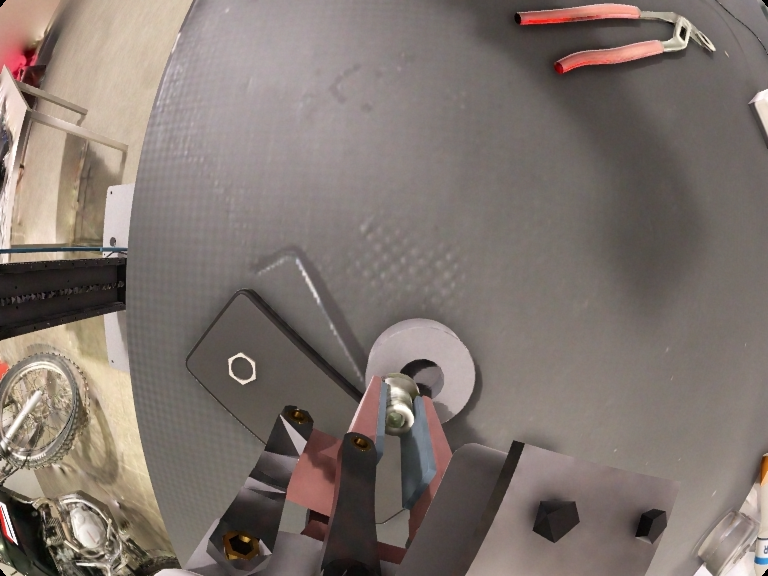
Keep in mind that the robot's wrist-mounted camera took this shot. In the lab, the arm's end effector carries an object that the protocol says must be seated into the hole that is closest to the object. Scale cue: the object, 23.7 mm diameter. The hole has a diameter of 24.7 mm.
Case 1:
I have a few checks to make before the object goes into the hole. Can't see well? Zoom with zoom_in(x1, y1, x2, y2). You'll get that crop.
zoom_in(330, 330, 480, 480)
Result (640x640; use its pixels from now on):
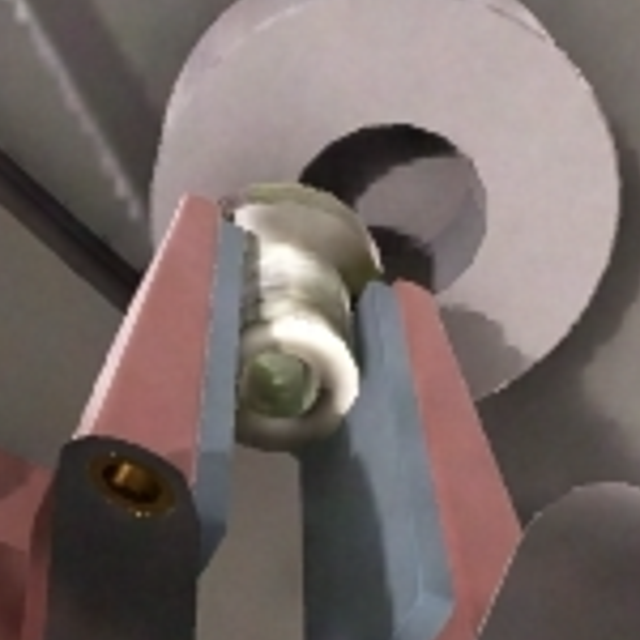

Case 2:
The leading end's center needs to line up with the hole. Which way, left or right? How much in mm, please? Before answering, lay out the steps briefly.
Leading end at (278, 275), hole at (388, 218)
Gap along the axis ≈ 8.9 mm
Pushed straight in, it lands at (277, 246)
Its miss has a component of 113.9 px left
Scale that way ≈ 8.07 px/mm
Offset = 113.9 / 8.07 = 14.1 mm
=> right, 14.1 mm

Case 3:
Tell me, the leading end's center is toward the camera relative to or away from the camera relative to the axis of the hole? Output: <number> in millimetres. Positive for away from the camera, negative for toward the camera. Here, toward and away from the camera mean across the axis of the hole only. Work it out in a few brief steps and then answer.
Leading end at (278, 275), hole at (388, 218)
Gap along the axis ≈ 8.9 mm
Pushed straight in, it lands at (277, 246)
Its miss has a component of 12.7 px away from the camera
Scale that way ≈ 7.34 px/mm
Offset = 12.7 / 7.34 = 1.7 mm
=> 1.7

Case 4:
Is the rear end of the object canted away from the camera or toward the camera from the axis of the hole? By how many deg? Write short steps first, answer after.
If it were straight, the object would be seen about 24° from end-on
It's seen about 25° from end-on
Its rear end leans 25 - 24 = 1° away from the camera, so its leading end points toward the camera
=> away, 1 degree

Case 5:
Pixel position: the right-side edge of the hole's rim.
(489, 203)

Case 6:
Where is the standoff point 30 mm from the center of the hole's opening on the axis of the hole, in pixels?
(413, 323)

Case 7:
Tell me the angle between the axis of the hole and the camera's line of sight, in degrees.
22 degrees

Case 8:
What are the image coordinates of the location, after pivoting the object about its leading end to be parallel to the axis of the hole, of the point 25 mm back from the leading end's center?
(281, 373)

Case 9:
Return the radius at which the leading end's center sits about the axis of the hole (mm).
14.2 mm
